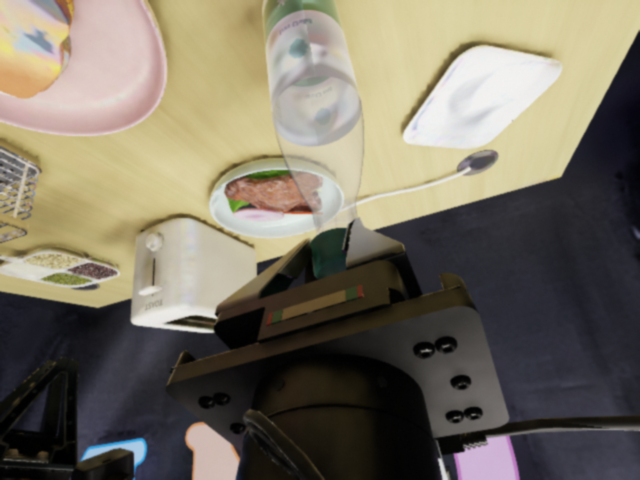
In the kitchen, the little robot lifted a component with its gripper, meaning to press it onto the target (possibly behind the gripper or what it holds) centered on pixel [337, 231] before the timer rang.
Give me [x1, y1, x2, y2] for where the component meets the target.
[290, 210, 390, 310]
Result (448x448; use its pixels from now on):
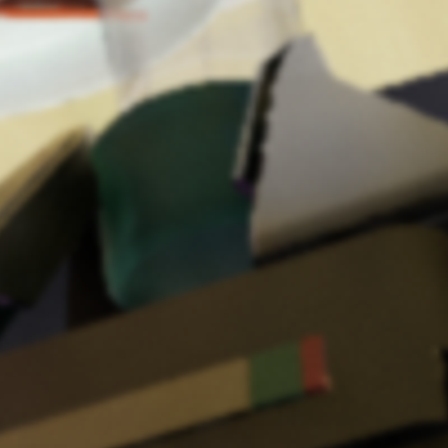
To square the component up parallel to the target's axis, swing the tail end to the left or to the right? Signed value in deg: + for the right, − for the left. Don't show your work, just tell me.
0
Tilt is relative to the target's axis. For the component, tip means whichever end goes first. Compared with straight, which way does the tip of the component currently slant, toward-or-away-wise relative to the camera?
Away from the camera
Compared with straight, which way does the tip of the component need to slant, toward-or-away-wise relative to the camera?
Toward the camera
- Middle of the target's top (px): x=214, y=95
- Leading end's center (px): x=212, y=156
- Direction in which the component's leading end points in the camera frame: [-0.10, -0.81, 0.58]
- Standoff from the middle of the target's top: 8.4 mm
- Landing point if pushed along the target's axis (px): x=202, y=98
